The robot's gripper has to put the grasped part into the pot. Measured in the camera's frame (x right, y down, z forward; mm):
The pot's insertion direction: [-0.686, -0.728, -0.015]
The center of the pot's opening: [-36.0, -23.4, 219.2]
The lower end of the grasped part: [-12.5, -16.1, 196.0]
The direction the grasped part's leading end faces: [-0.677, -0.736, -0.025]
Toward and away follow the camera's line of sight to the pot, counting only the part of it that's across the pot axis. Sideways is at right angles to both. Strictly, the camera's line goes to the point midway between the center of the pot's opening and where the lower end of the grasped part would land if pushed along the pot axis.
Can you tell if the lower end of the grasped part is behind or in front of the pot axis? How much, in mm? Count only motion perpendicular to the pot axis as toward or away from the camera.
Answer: In front, 23.8 mm

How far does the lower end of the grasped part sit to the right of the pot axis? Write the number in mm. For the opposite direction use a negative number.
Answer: +11.6

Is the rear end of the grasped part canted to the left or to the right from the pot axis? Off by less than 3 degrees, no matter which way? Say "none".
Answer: none
